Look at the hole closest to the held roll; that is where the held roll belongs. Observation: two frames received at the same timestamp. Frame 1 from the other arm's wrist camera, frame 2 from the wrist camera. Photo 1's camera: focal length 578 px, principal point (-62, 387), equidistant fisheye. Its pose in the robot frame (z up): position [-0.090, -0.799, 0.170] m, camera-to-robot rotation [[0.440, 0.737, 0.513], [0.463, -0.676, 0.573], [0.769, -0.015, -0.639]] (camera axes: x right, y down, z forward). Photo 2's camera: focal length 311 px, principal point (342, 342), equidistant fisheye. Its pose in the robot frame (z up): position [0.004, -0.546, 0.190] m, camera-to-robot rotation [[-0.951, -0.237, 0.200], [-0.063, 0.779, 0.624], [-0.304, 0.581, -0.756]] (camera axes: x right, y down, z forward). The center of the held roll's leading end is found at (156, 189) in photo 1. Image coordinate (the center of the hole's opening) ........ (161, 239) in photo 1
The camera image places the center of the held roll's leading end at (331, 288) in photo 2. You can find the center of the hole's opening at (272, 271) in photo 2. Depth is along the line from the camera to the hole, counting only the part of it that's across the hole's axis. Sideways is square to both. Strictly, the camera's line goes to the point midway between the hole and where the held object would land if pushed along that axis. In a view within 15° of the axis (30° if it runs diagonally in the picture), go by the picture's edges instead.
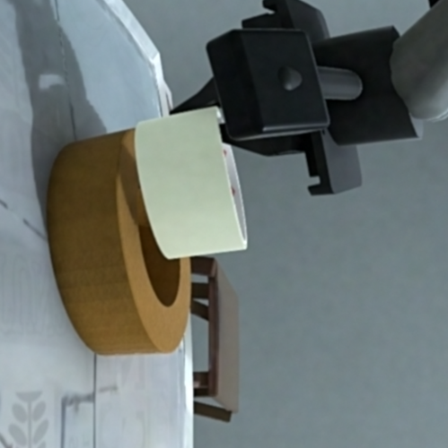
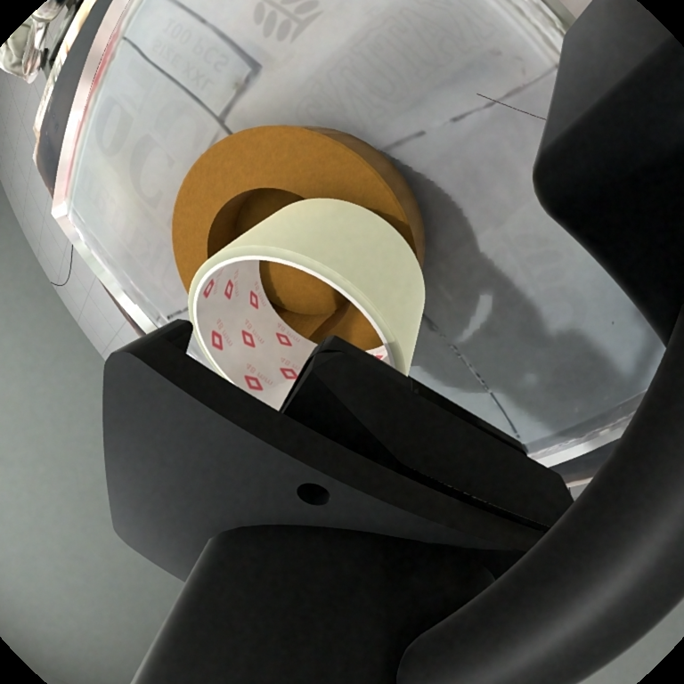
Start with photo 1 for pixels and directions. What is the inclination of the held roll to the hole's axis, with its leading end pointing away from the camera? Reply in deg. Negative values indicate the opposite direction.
-4.5
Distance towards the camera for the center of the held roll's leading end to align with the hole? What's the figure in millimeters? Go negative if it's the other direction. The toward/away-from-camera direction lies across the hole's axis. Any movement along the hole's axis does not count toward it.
-15.5
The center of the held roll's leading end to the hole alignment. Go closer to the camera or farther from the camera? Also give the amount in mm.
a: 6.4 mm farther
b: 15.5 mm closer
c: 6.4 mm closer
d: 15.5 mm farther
d
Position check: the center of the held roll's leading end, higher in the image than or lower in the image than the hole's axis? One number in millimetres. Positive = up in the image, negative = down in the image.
30.9
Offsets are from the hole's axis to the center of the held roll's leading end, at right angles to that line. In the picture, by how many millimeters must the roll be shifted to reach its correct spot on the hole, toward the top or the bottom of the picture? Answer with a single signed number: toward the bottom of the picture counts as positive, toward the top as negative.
+30.9 mm
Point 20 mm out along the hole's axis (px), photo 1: (190, 235)
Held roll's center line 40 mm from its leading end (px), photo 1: (220, 179)
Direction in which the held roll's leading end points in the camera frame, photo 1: [-0.81, 0.05, 0.58]
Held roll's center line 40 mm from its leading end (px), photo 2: (293, 344)
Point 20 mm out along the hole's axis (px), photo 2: (252, 288)
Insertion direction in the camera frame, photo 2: [0.30, -0.58, 0.76]
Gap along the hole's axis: 7.6 mm
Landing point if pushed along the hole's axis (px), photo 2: (336, 281)
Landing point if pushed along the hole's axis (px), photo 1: (145, 191)
